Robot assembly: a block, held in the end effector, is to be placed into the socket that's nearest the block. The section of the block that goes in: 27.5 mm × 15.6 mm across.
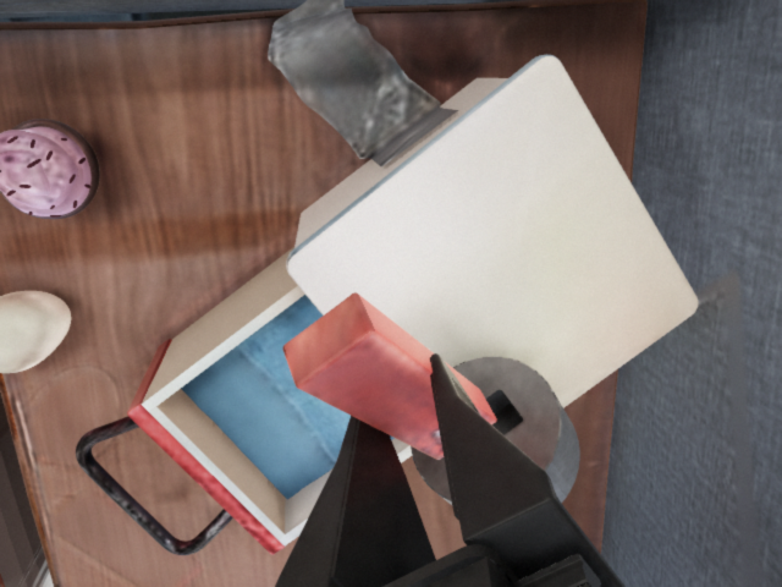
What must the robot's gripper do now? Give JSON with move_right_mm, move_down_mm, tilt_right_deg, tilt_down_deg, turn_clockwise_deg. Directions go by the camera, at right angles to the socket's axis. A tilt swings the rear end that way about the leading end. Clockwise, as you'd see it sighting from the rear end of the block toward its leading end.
{"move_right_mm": 6.6, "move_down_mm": -0.7, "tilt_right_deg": 5, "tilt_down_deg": -5, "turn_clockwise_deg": -6}
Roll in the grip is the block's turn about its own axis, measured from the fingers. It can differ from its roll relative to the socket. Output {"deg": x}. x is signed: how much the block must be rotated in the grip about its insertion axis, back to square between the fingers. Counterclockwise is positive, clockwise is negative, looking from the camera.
{"deg": -6}
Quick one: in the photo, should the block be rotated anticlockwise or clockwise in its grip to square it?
It should be rotated clockwise in its grip.
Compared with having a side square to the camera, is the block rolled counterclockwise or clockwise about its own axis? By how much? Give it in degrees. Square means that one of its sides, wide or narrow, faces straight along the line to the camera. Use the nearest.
Clockwise, 27°
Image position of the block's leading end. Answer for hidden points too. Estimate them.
(459, 424)
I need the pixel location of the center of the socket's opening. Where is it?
(481, 426)
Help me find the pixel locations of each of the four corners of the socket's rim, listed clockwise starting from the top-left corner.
(440, 431), (500, 388), (524, 420), (461, 465)
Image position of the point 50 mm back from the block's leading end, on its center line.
(391, 381)
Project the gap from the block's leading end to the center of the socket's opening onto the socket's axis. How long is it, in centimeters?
0.62 cm
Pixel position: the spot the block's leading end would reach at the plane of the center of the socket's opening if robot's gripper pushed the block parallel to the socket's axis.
(465, 431)
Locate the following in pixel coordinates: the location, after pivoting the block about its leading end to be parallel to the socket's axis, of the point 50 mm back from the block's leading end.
(403, 365)
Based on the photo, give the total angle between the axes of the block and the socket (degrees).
7°
